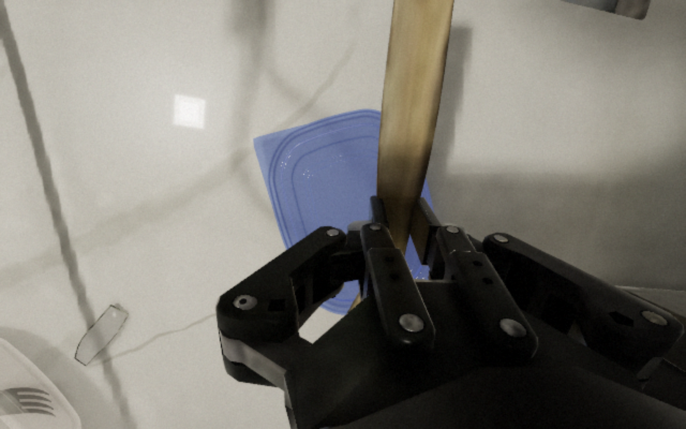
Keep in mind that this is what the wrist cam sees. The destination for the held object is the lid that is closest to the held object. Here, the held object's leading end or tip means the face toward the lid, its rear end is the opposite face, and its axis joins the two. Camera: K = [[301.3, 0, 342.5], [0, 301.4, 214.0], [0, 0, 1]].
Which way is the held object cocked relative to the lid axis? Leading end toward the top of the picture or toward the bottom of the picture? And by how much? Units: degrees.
13 deg up

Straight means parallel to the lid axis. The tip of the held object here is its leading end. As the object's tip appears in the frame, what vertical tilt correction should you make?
Tip tilted down

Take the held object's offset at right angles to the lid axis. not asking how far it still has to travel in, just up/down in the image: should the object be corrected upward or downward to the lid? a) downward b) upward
a

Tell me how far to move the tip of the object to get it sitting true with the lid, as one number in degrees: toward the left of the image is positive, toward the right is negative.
6°

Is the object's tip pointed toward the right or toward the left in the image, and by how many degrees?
Toward the right, 6°
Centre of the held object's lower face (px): [396, 234]
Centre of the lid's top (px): [357, 219]
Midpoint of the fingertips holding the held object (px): [395, 212]
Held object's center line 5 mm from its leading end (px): [397, 238]
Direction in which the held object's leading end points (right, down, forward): [0.02, -0.43, 0.90]
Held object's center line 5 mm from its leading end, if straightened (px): [398, 236]
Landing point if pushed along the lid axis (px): [376, 212]
